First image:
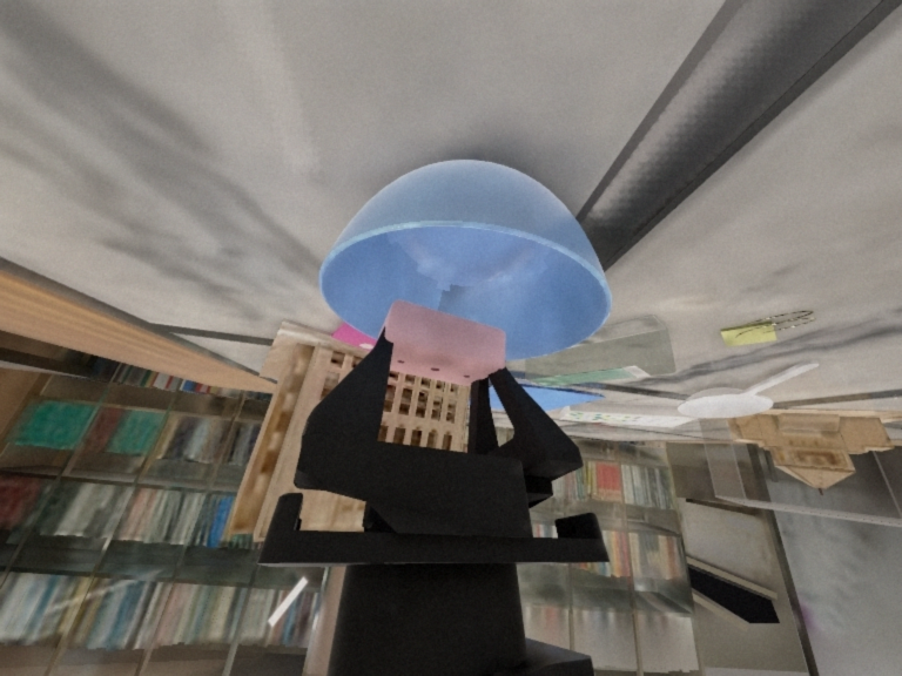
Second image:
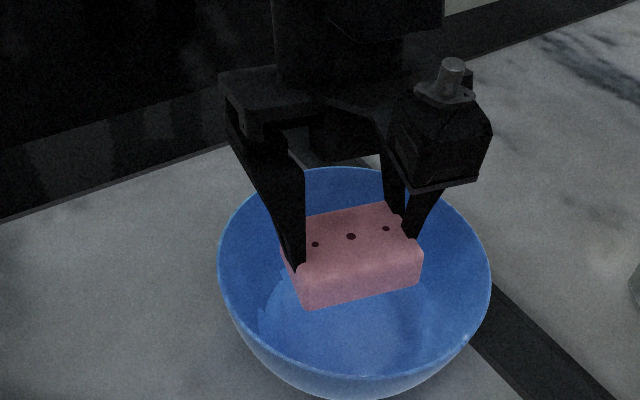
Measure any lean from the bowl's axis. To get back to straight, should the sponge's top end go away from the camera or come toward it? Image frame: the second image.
Toward

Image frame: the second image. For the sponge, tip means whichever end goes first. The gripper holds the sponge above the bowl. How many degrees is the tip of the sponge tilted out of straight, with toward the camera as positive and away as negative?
+3°

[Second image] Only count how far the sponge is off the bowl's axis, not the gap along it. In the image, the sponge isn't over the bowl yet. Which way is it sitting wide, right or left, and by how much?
Left, 2 mm

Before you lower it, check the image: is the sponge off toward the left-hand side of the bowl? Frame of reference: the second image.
Yes

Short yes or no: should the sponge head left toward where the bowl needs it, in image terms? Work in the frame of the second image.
No

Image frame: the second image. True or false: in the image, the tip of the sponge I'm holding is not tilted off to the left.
True

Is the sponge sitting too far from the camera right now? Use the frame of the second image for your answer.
No
